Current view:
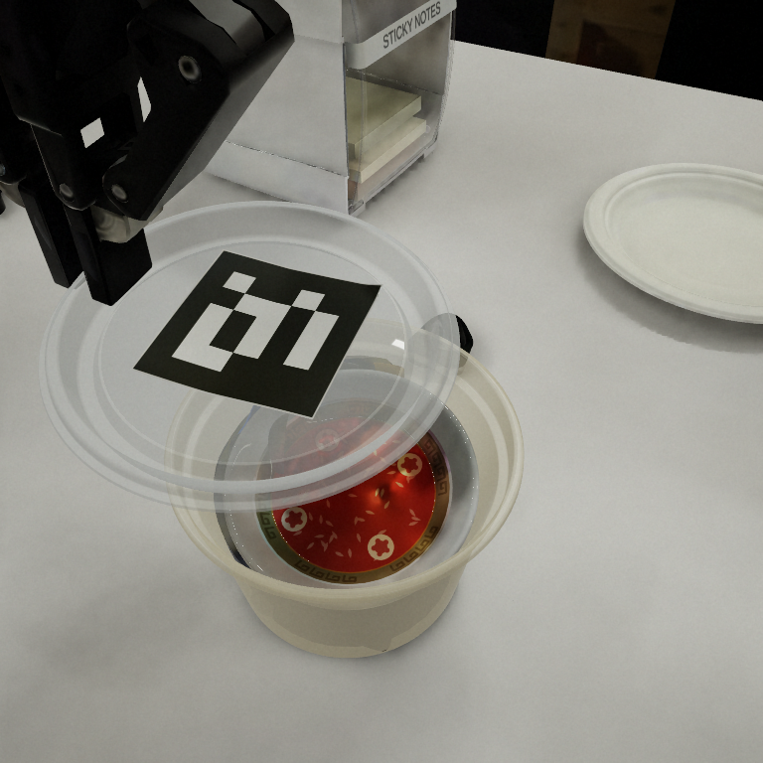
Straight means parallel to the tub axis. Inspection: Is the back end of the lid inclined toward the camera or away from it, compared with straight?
The back end is inclined 4° toward the camera.
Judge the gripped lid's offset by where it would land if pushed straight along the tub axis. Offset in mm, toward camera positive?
-13 mm
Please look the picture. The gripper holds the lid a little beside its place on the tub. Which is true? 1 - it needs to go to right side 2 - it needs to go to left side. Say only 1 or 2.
1
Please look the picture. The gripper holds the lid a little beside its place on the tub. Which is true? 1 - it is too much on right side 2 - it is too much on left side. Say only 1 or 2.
2
